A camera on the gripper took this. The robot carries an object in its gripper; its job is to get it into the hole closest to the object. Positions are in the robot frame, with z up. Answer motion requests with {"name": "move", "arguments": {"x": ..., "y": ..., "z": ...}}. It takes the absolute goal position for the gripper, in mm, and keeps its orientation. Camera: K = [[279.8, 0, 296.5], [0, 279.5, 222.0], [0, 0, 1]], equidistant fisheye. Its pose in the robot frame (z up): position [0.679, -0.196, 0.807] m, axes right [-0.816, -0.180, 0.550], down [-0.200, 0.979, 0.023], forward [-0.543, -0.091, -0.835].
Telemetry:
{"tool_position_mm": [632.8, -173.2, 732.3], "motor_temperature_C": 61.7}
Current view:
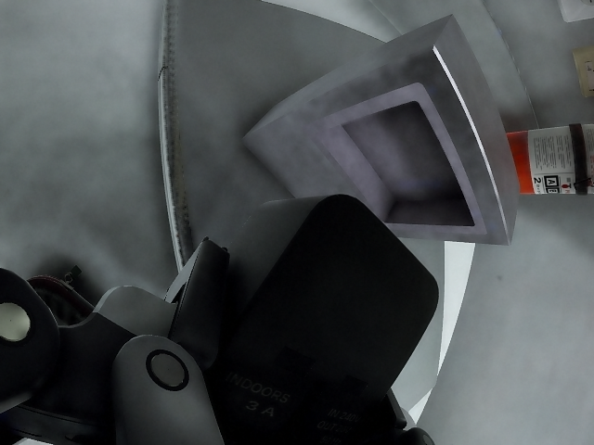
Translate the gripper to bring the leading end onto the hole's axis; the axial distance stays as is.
{"name": "move", "arguments": {"x": 631.0, "y": -172.2, "z": 733.5}}
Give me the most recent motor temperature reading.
61.7 C
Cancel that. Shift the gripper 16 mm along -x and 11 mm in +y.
{"name": "move", "arguments": {"x": 616.8, "y": -162.2, "z": 732.3}}
